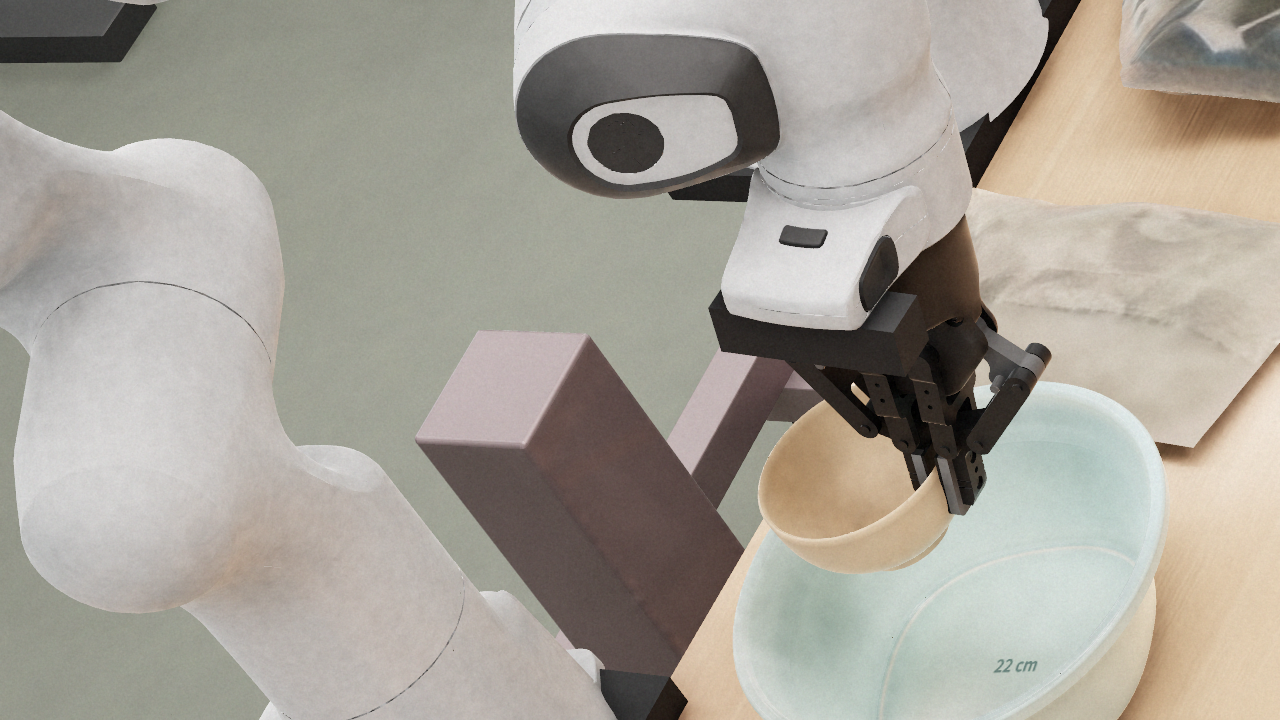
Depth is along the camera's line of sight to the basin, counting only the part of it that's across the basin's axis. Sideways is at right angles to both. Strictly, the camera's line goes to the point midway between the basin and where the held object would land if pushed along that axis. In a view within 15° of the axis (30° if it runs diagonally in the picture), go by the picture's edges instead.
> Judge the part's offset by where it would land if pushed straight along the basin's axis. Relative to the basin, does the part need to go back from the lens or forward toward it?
Forward toward the lens, 11.6 mm.

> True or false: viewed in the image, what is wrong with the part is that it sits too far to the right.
False
